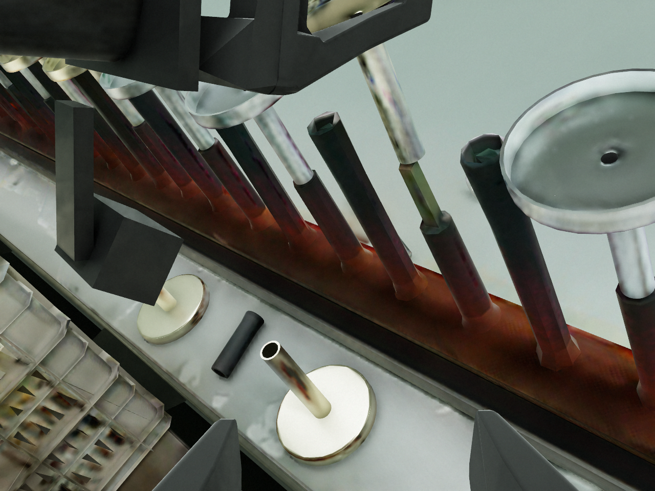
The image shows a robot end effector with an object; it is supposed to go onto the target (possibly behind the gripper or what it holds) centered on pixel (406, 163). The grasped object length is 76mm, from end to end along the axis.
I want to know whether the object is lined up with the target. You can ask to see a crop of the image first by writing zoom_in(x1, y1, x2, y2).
zoom_in(360, 80, 470, 190)
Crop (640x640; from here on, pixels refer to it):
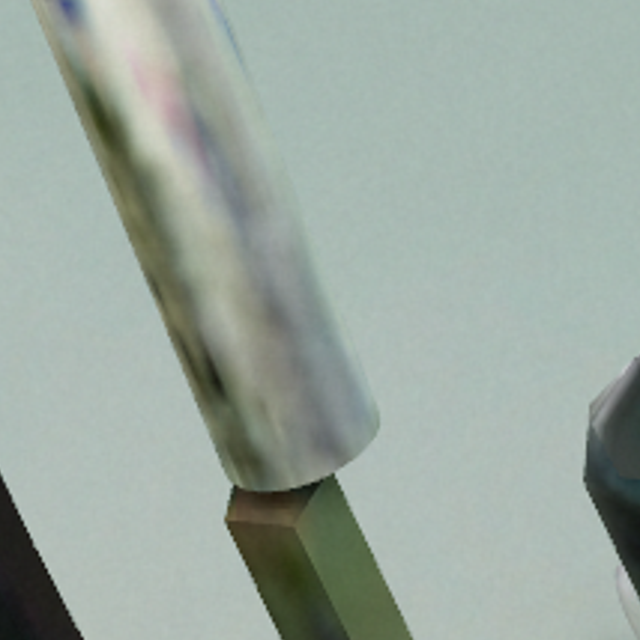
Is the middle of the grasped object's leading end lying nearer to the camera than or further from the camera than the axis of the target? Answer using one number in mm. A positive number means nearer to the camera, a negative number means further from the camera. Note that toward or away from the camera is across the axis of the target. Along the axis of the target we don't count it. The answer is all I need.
-2
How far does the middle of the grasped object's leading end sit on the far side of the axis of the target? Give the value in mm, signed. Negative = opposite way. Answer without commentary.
2
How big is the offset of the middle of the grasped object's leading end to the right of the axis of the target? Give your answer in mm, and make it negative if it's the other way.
3
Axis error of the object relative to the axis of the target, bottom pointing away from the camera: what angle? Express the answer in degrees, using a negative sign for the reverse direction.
-7
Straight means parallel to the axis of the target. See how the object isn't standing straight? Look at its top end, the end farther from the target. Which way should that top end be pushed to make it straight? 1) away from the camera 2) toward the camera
2
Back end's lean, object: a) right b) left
a
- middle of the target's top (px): [272, 485]
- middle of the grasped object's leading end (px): [301, 442]
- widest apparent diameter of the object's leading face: 166 px
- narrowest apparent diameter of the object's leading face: 80 px
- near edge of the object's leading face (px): [320, 479]
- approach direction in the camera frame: [0.42, 0.64, 0.64]
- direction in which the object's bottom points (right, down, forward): [0.39, 0.74, 0.55]
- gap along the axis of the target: 1 mm
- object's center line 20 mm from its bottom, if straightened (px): [206, 241]
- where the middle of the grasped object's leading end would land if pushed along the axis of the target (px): [307, 453]
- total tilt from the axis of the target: 8 deg
